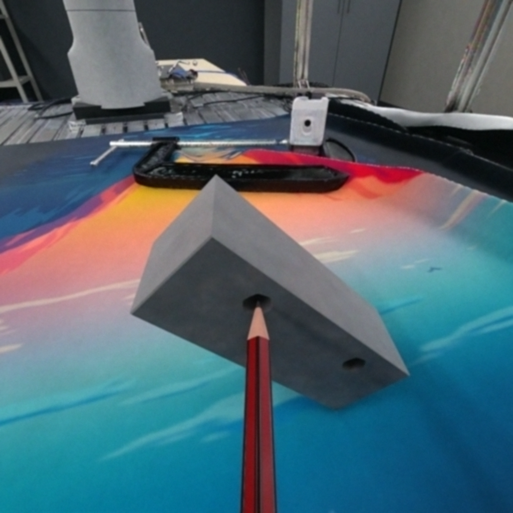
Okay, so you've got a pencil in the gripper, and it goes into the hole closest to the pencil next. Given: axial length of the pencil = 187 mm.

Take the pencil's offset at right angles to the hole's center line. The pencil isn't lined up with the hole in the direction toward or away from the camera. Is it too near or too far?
Too near
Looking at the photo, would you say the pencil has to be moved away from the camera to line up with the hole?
Yes
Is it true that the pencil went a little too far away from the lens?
No
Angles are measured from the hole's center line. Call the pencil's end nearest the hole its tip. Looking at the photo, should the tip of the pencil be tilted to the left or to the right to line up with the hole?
To the left.
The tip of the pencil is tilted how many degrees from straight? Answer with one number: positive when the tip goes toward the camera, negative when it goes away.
-7°
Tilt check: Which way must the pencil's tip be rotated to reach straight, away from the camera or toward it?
The tip must be rotated 7° toward the camera.
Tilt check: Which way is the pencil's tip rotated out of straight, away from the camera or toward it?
The tip is rotated 7° away from the camera.
